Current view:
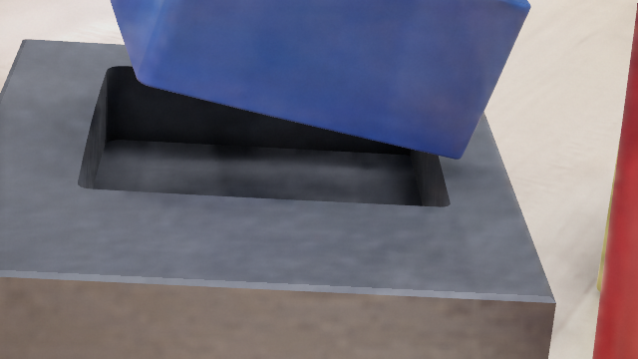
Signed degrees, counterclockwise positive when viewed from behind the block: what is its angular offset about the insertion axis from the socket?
+13
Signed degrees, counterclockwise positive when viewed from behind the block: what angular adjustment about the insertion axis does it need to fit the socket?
-13
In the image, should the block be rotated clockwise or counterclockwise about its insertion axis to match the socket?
clockwise
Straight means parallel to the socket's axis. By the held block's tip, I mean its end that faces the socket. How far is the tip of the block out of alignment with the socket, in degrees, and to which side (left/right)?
17 degrees, left
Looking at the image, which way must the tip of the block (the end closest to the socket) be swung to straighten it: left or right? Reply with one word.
right
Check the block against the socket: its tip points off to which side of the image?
Left
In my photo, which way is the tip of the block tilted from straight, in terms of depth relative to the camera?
Away from the camera
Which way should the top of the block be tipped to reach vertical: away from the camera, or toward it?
away
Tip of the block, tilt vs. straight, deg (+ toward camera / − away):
-3°
